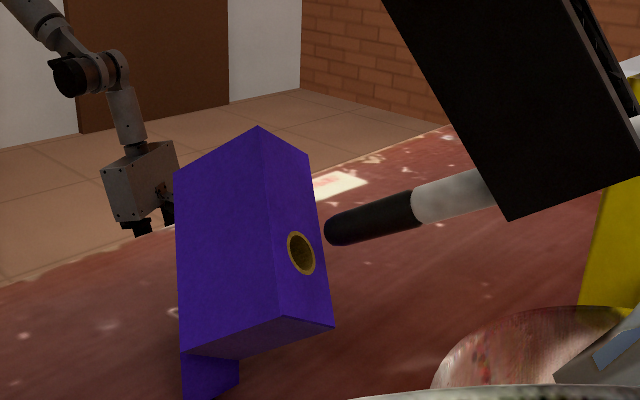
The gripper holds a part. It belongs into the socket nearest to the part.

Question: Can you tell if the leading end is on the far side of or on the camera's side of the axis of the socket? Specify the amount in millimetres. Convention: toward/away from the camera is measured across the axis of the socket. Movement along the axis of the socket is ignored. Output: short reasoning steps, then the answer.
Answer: Leading end at [329, 233], socket at [301, 252]
Gap along the axis ≈ 9.2 mm
Pushed straight in, it lands at [303, 244]
Its miss has a component of 5.0 px away from the camera
Scale that way ≈ 1.85 px/mm
Offset = 5.0 / 1.85 = 2.7 mm
So: 2.7 mm to the far side

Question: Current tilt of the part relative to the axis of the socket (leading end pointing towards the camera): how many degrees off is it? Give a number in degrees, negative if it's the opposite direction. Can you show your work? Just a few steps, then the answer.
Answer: If it were straight, the part would be seen about 62° from end-on
It's seen about 56° from end-on
Its tail end leans 62 - 56 = 6° towards the camera, so its leading end points away from the camera
So: -6

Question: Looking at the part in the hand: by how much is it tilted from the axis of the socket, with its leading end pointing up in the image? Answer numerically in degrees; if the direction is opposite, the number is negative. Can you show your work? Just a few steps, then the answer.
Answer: Leading end at [329, 233]
30 mm back along its center line: [424, 204]
If it were straight, that would be at [425, 192]
The difference has a component of 10.7 px down in the image
At about 3.98 px/mm, that's 10.7 / 3.98 = 2.7 mm
Its tail end leans asin(2.7 / 30) = 5° that way, so its leading end points up in the image
So: 5
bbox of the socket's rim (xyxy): [289, 235, 312, 270]
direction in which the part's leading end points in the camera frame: [-0.78, 0.27, 0.56]
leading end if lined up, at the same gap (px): [328, 241]
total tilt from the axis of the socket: 8°
